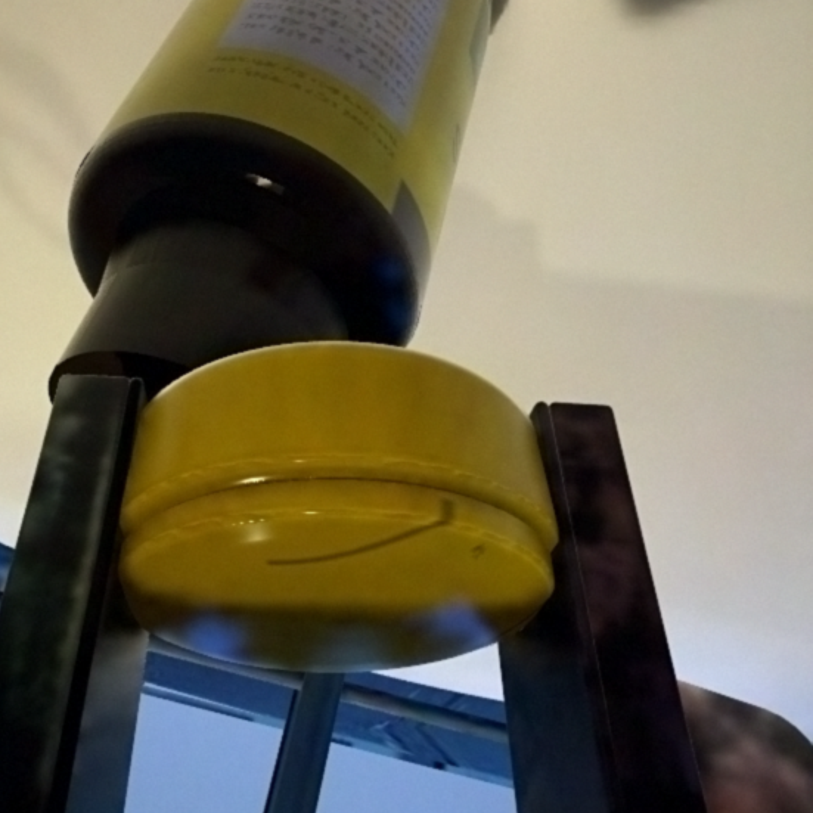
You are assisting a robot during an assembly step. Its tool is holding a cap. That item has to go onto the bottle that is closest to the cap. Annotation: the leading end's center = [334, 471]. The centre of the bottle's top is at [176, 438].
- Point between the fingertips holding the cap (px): [333, 436]
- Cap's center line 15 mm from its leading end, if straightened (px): [295, 611]
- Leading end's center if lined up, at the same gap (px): [158, 479]

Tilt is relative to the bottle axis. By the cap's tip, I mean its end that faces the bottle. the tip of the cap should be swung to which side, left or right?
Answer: right

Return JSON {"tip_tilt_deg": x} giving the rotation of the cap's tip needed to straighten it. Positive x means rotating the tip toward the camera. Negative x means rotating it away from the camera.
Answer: {"tip_tilt_deg": 4}

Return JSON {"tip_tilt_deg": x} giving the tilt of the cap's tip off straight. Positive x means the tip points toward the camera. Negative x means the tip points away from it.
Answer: {"tip_tilt_deg": -4}
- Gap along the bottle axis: 5.8 mm
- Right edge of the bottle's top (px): [300, 482]
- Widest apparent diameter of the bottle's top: 271 px
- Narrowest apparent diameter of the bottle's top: 124 px
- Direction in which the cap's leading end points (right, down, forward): [0.00, -0.85, 0.53]
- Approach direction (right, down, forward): [0.23, -0.83, 0.52]
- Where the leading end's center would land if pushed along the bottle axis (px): [347, 424]
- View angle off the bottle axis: 63°

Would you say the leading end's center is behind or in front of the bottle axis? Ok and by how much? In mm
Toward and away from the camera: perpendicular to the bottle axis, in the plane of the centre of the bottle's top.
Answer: In front, 15.9 mm

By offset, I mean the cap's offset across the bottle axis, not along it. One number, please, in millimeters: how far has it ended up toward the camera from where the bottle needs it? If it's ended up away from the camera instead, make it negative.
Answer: +15.9 mm
